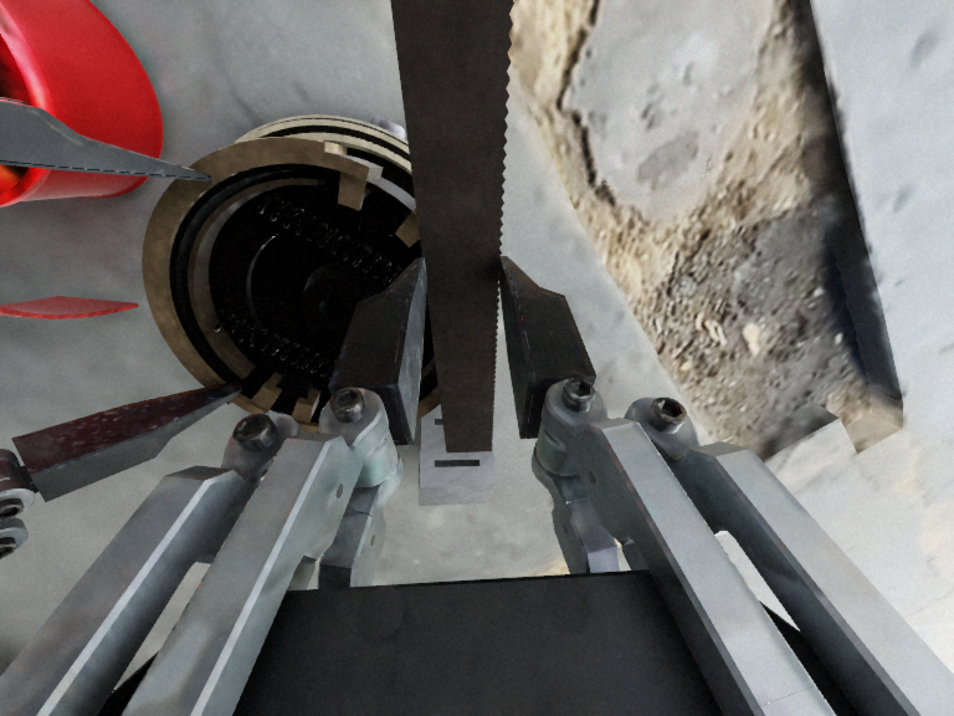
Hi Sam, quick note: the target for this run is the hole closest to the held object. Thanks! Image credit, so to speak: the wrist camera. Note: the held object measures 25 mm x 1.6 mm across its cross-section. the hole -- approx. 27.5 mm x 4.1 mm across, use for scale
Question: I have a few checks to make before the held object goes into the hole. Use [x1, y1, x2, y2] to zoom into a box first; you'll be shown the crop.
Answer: [390, 320, 580, 510]
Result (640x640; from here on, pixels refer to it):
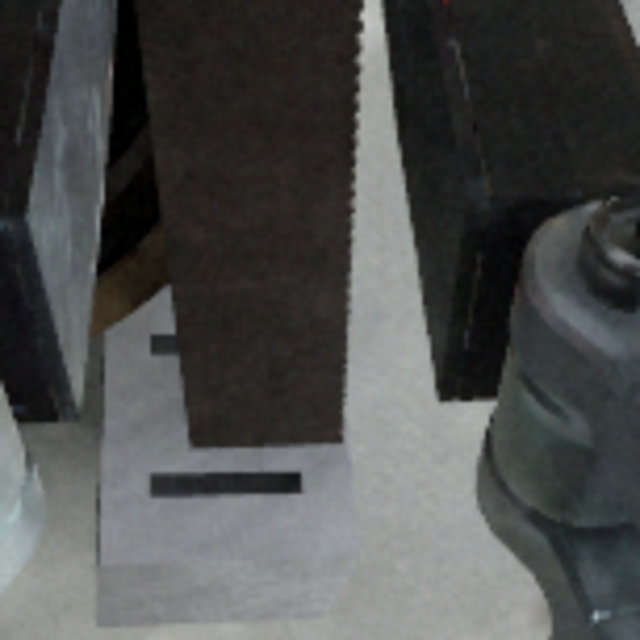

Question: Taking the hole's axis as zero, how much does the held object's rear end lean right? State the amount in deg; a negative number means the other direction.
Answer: -10

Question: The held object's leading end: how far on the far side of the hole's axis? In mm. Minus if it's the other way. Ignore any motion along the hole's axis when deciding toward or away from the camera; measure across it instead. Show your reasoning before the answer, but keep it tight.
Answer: Leading end at (267, 442), hole at (226, 484)
Gap along the axis ≈ 23.9 mm
Pushed straight in, it lands at (251, 492)
Its miss has a component of 0.5 px toward the camera
Scale that way ≈ 5.47 px/mm
Offset = 0.5 / 5.47 = 0.1 mm
Answer: -0.1

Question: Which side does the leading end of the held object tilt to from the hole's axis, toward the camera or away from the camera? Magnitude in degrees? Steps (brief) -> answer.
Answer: Leading end at (267, 442)
50 mm back along its center line: (259, 241)
If it were straight, that would be at (313, 297)
The difference has a component of 43.5 px away from the camera
At about 6.62 px/mm, that's 43.5 / 6.62 = 6.6 mm
Its rear end leans asin(6.6 / 50) = 8° that way, so its leading end points toward the camera
Answer: 8° toward
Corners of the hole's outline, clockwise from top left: (150, 474), (301, 471), (303, 493), (149, 497)
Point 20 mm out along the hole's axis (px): (237, 442)
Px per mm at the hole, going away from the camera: 5.5
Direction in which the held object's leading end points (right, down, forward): [0.00, 0.73, 0.69]
